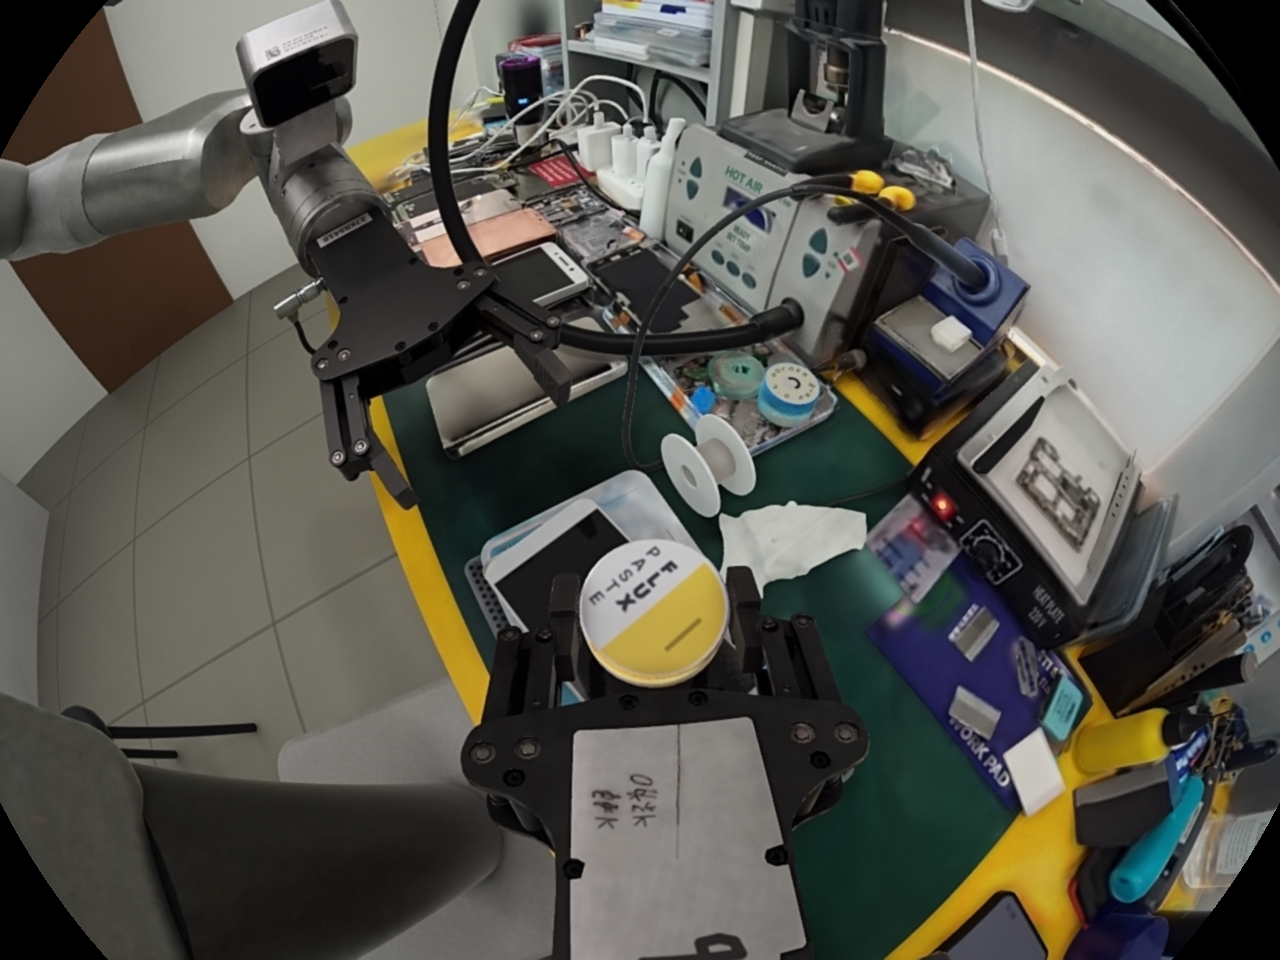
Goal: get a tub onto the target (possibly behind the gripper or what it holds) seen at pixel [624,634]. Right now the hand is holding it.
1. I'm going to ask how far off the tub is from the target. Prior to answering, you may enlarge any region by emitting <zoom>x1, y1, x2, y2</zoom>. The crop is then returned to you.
<zoom>370, 360, 900, 890</zoom>
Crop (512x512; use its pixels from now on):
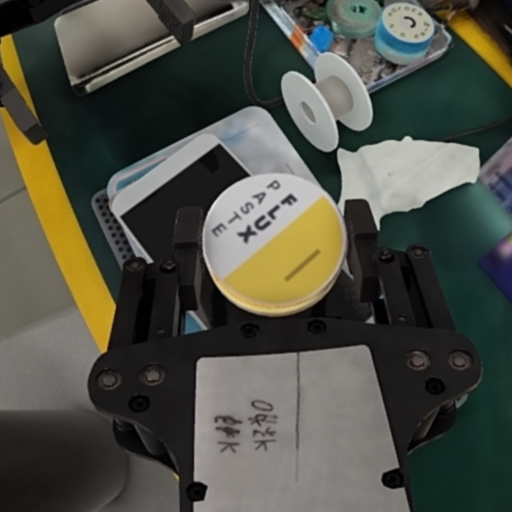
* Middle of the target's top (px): (245, 265)
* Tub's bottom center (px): (274, 251)
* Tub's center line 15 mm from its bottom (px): (275, 237)
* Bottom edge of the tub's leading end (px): (275, 317)
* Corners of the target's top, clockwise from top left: (104, 203), (210, 125), (402, 322), (290, 427)
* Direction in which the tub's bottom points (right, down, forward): [0.01, 0.56, 0.83]
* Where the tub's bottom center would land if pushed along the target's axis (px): (271, 278)
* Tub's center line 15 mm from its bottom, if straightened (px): (275, 239)
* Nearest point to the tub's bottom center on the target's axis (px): (242, 235)

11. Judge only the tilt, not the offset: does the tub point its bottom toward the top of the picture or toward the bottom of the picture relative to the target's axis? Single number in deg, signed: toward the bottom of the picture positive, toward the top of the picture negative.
2

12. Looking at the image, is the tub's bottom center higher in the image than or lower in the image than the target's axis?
Lower

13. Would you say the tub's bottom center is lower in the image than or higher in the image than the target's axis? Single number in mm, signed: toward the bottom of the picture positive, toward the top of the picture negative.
5.9

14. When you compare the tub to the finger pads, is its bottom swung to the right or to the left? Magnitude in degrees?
0 degrees

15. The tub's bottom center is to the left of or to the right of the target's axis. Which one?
Right

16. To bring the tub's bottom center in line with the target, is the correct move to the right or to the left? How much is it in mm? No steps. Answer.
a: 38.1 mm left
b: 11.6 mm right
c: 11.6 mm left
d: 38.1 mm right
c
